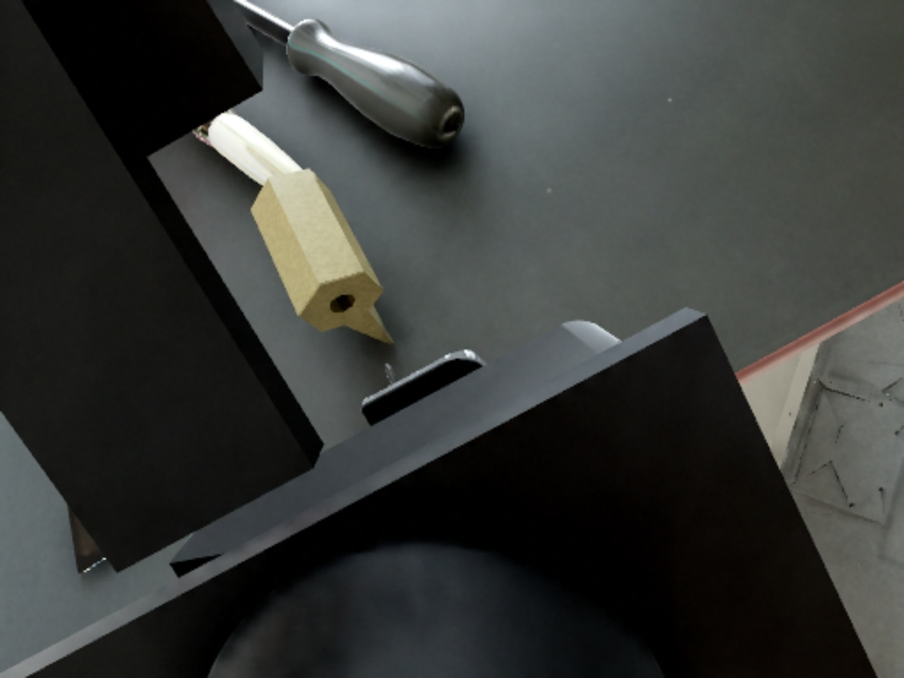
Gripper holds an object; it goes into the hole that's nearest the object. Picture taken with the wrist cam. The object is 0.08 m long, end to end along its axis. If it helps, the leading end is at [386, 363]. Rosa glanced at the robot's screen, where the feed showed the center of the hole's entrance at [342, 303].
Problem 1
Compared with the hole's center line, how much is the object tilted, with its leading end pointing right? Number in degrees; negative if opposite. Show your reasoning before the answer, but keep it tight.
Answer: Leading end at [386, 363]
10 mm back along its center line: [398, 390]
If it were straight, that would be at [400, 391]
The difference has a component of 1.4 px left
At about 3.56 px/mm, that's 1.4 / 3.56 = 0.4 mm
Its tail end leans asin(0.4 / 10) = 2° that way, so its leading end points right
Final answer: 2

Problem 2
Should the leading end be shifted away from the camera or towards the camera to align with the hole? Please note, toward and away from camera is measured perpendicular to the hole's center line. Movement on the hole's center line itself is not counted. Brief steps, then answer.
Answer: Leading end at [386, 363], hole at [342, 303]
Gap along the axis ≈ 20.1 mm
Pushed straight in, it lands at [359, 311]
Its miss has a component of 14.7 px away from the camera
Scale that way ≈ 1.86 px/mm
Offset = 14.7 / 1.86 = 7.9 mm
Final answer: towards

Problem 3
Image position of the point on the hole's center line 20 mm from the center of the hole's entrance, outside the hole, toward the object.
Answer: [368, 357]

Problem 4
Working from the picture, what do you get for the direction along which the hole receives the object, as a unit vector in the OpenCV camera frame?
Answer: [-0.44, -0.77, 0.45]

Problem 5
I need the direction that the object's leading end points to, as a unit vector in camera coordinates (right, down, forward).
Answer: [-0.40, -0.74, 0.54]

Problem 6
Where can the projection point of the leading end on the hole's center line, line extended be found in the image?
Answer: [368, 357]
